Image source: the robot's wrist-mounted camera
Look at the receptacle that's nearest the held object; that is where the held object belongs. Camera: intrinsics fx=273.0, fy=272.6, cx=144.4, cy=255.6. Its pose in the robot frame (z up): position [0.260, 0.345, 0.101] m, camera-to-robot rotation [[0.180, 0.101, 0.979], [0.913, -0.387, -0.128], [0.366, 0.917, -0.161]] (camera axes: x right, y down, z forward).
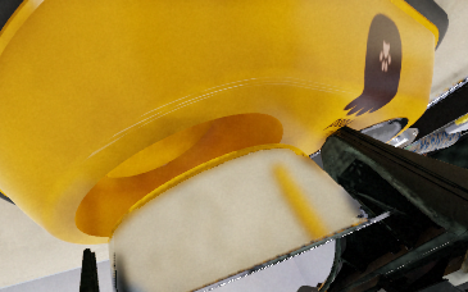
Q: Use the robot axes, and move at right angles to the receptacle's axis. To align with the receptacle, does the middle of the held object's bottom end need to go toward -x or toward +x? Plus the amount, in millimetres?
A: Can't tell exactly from this view: somewhere between 13.0 mm +x and 23.0 mm +x. I'd look again from closer, or from another side.

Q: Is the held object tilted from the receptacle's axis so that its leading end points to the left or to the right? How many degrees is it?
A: 0°

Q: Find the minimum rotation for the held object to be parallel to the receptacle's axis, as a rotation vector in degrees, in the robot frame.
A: [1, 0, 0]

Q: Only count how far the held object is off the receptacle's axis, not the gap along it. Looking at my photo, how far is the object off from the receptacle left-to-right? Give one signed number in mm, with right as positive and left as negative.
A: +7.6 mm

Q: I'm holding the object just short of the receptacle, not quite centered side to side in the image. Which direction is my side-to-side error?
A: Rightward.

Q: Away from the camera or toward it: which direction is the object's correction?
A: Away from the camera.

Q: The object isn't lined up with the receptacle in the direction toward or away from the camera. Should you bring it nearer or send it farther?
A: Farther

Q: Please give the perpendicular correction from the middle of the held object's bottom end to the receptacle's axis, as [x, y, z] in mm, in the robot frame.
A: [18.6, -5.9, 0.0]

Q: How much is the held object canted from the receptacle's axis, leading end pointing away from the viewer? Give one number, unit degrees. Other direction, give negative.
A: 0

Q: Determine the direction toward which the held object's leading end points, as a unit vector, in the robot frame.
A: [0.00, -0.01, -1.00]

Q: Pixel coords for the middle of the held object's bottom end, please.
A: (195, 202)

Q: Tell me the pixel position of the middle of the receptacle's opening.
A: (176, 192)

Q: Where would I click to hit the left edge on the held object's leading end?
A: (117, 239)

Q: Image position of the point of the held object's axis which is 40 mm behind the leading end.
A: (227, 271)

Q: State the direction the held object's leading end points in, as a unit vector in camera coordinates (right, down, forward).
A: [-0.37, -0.91, 0.16]

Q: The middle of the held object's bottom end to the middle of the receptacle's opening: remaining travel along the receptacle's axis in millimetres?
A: 15.7 mm

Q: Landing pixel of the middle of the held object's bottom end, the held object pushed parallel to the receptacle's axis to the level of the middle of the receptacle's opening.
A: (184, 176)
